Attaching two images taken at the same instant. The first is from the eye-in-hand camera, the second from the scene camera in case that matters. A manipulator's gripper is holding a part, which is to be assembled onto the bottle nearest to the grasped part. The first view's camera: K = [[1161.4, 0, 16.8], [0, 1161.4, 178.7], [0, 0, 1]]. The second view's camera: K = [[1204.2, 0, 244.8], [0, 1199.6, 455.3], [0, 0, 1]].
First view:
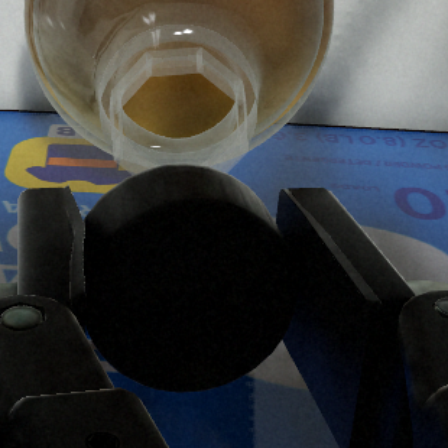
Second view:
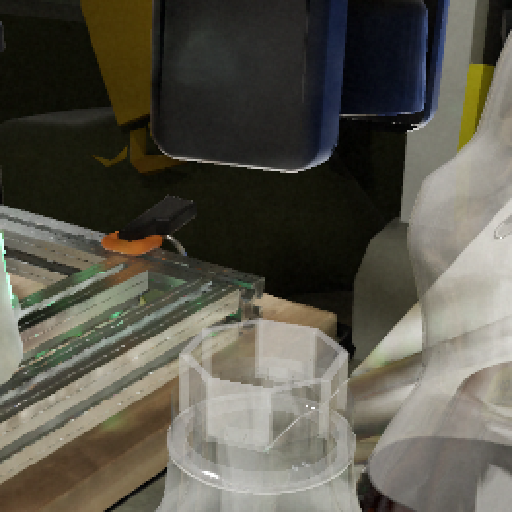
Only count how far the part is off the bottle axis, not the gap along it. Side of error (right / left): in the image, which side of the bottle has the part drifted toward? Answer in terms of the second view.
Right
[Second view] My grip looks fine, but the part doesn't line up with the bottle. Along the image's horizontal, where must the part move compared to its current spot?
To the left of it.
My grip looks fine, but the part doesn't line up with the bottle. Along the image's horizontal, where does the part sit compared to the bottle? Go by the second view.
To the right of it.
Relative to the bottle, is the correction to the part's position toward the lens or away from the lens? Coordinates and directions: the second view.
Away from the lens
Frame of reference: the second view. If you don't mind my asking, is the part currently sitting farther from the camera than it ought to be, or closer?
closer
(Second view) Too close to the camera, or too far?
Too close.
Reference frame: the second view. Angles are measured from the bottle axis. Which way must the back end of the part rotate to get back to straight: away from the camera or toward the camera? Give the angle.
Toward the camera, 10°
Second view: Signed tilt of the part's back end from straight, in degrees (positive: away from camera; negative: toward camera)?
+10°
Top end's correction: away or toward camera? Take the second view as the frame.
toward
